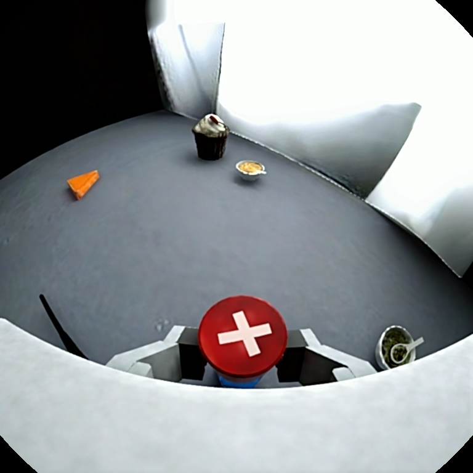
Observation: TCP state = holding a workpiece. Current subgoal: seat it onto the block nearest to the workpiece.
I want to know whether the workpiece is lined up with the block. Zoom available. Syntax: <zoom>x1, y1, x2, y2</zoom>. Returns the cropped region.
<zoom>190, 320, 300, 430</zoom>
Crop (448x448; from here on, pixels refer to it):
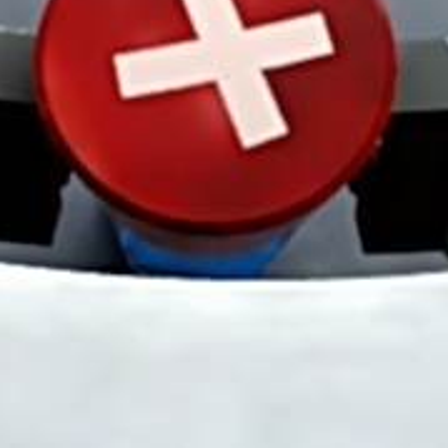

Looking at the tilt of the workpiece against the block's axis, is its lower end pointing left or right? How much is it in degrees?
right, 4°

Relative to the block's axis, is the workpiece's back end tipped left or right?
left

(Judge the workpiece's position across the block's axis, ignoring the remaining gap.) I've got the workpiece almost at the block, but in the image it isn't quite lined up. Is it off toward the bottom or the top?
top

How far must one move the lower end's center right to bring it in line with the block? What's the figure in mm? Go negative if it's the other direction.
2

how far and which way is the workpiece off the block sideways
2 mm left

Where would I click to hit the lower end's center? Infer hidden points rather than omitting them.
[210, 129]

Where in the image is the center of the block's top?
[209, 183]

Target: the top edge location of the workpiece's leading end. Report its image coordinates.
[209, 7]

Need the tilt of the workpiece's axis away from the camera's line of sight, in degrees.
12°

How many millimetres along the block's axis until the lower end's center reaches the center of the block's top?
Can't tell exactly when looking along the axis: about 24 to 38 mm. A side view would help.

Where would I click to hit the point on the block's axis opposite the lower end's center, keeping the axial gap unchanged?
[230, 150]

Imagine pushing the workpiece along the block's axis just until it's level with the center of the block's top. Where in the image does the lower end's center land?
[193, 166]
